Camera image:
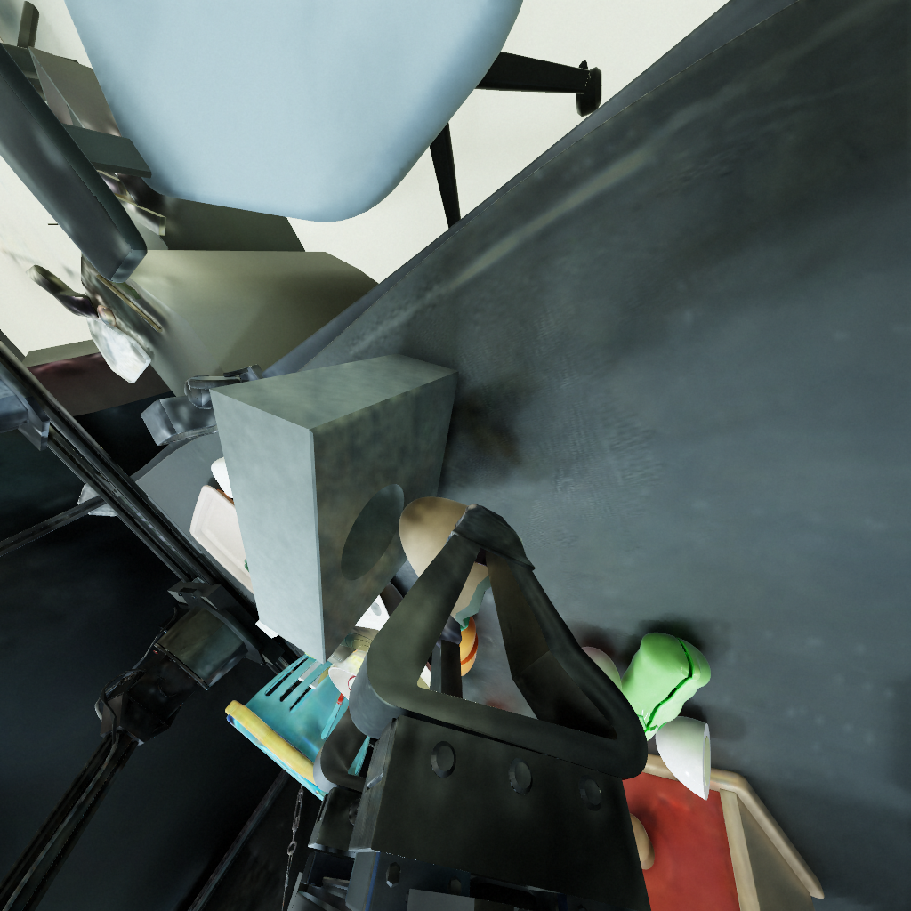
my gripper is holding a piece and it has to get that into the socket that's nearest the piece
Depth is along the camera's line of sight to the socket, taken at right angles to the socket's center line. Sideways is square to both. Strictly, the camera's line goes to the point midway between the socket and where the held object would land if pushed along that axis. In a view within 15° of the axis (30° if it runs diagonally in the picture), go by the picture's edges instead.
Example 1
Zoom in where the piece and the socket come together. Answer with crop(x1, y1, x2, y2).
crop(260, 400, 540, 680)
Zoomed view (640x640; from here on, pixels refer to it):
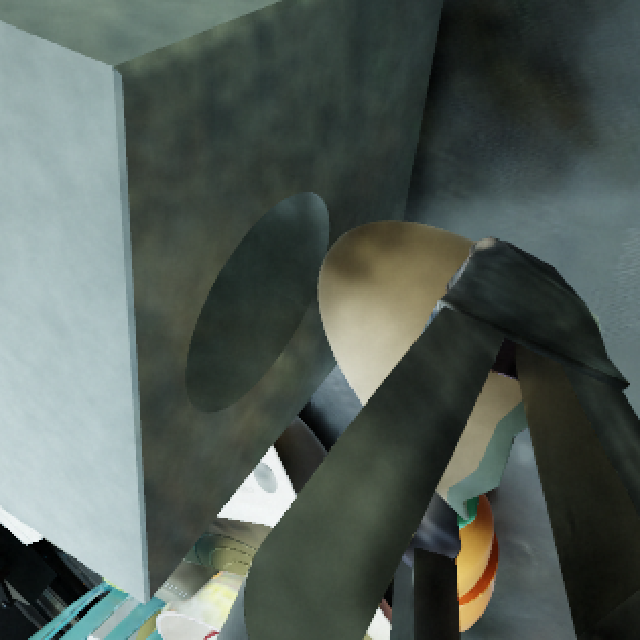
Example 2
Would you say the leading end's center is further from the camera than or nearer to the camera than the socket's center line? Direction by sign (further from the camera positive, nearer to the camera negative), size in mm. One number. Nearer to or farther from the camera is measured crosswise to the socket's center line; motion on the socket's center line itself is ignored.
13.6
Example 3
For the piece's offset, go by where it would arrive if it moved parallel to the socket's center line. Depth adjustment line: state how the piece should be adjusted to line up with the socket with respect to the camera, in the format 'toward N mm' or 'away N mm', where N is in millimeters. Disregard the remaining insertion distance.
toward 13.6 mm
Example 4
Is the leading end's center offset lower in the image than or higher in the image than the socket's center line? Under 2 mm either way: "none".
higher
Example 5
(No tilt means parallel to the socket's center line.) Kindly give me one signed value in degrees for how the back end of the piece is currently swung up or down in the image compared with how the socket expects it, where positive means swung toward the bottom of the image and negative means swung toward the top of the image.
+15°
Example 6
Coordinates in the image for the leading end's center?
(335, 245)
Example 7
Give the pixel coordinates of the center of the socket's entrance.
(266, 299)
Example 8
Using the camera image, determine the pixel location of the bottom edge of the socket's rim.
(209, 412)
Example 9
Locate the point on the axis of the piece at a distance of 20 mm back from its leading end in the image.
(408, 308)
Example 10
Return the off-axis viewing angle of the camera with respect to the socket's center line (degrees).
66
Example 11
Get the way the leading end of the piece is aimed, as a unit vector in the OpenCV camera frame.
[-0.77, -0.57, 0.28]
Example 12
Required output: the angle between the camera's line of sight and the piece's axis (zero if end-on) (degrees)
73
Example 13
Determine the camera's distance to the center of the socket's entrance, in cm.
13.6 cm
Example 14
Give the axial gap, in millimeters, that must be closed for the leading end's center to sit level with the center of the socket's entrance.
2.3 mm
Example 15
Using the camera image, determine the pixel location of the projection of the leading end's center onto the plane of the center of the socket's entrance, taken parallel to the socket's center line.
(325, 241)
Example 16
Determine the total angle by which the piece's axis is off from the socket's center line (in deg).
15
